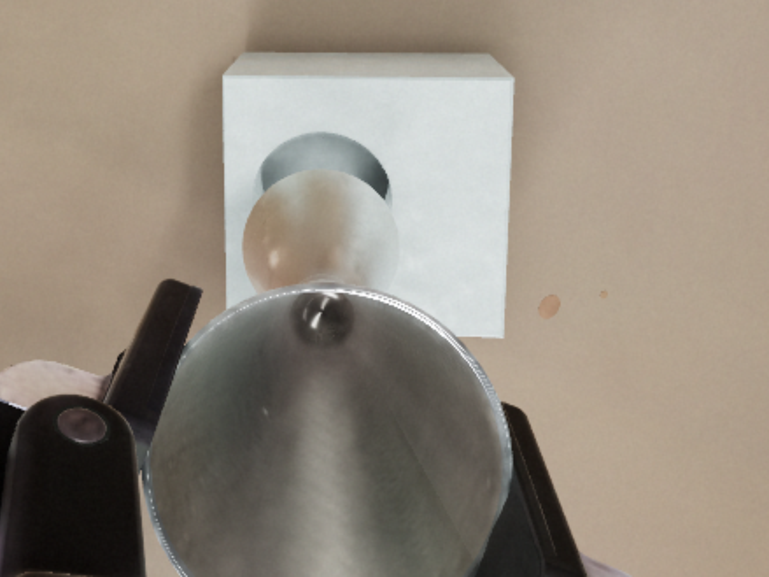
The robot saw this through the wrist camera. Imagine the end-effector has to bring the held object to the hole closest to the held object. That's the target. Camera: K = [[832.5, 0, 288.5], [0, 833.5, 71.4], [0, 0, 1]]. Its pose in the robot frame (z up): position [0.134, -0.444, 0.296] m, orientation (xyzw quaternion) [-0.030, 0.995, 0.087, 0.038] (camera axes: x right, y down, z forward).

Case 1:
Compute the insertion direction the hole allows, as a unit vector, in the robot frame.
[0.00, 0.00, -1.00]

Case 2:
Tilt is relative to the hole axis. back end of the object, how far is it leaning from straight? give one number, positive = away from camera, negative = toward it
-8°

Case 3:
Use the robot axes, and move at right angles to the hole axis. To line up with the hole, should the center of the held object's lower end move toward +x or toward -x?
+x

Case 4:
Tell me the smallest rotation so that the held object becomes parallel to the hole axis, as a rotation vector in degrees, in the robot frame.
[-8, 2, 0]

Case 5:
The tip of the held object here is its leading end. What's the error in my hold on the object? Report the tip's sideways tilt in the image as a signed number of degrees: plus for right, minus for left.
-2°

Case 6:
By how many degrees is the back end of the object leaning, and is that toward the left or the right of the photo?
2°, toward the right.

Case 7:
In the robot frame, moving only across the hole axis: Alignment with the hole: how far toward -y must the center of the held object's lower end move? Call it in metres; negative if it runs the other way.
0.0011

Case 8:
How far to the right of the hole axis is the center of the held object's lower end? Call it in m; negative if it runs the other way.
0.0014

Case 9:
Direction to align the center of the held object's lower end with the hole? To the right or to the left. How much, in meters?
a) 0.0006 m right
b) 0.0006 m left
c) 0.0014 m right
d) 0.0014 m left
d

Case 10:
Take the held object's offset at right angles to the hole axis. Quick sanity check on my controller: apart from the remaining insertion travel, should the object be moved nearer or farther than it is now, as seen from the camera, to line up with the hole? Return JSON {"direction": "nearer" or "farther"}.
{"direction": "nearer"}

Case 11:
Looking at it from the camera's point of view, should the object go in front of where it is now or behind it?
front

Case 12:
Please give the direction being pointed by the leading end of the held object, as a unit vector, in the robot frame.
[0.04, 0.14, -0.99]
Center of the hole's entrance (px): (321, 200)
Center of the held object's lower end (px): (320, 247)
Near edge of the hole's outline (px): (329, 132)
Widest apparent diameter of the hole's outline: 141 px
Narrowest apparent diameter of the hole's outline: 134 px
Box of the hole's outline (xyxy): [251, 132, 392, 267]
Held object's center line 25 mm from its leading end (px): (321, 272)
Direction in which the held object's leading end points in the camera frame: [0.03, -0.03, 1.00]
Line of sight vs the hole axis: 19°
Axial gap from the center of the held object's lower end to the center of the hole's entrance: 0.0351 m
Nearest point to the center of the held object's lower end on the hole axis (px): (316, 242)
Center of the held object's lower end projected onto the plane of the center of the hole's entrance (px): (325, 204)
